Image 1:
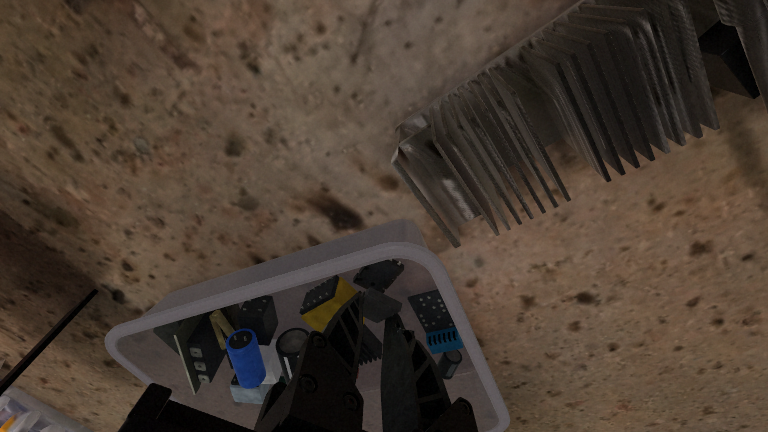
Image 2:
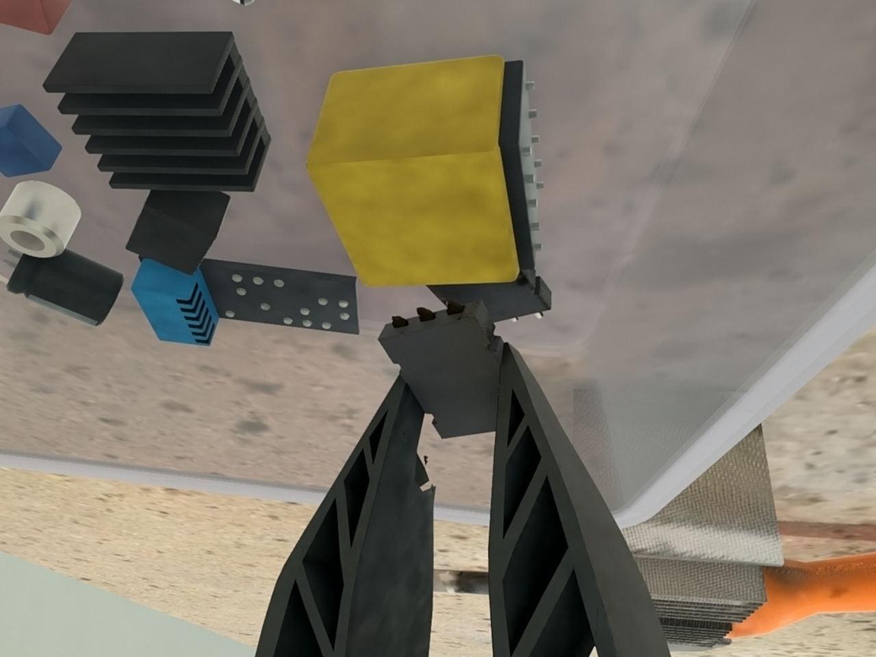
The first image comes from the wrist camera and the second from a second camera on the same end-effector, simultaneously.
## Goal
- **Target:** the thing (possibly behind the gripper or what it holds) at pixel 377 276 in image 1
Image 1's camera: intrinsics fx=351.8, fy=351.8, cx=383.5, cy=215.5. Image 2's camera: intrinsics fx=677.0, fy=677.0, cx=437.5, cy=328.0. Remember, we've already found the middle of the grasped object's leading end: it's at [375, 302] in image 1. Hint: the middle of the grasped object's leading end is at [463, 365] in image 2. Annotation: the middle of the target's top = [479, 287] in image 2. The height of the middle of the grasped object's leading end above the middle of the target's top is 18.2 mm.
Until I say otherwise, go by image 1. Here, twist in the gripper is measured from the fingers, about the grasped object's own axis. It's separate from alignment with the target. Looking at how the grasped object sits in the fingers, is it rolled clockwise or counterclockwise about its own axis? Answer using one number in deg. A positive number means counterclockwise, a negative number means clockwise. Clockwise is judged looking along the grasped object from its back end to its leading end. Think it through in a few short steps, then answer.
Across its leading end, its midline runs from [359, 294] to [390, 309]
Square in the fingers, that would run from [359, 294] to [390, 309]
So it's rolled about 0°
=> 0

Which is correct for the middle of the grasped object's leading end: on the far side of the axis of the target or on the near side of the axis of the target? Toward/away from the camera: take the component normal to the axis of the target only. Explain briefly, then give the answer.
Image 1: leading end at [375, 302], target at [377, 276]
Image 2: leading end at [463, 365], target at [479, 287]
Let g be the gap along the axis, d the offset away from image 1's camera, and s the offset to the right in image 1
s ≈ 0.3 mm
In image 1 it looks 13.5 mm out along the axis: 0.68 g + 0.74 d = 13.5
In image 2 it looks 14.4 mm out along the axis: 0.81 g - 0.32 d + 0.49 s = 14.4
Solving: g = 18.2 mm, d = 1.5 mm
=> far side

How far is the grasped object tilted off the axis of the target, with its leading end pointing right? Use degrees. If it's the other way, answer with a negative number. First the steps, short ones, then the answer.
Leading end at [375, 302]
10 mm back along its center line: [370, 319]
If it were straight, that would be at [373, 316]
The difference has a component of 3.0 px left
At about 1.94 px/mm, that's 3.0 / 1.94 = 1.5 mm
Its back end leans asin(1.5 / 10) = 9° that way, so its leading end points right
=> 9

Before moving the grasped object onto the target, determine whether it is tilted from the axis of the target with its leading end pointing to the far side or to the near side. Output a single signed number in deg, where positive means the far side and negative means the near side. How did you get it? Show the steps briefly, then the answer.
If it were straight, the grasped object would be seen about 47° from end-on
It's seen about 65° from end-on
Its back end leans 65 - 47 = 18° to the far side, so its leading end points to the near side
=> -18
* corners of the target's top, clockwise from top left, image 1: [374, 254], [404, 270], [380, 296], [352, 282]
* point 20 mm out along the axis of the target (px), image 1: [374, 302]
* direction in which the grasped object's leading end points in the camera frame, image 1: [0.25, -0.74, 0.62]
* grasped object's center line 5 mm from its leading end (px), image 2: [456, 384]
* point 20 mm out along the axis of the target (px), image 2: [471, 377]
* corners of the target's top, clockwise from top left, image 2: [401, 262], [494, 234], [552, 310], [467, 329]
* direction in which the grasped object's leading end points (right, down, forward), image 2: [0.27, -0.62, 0.74]
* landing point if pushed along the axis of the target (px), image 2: [471, 284]
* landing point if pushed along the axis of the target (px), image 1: [378, 278]
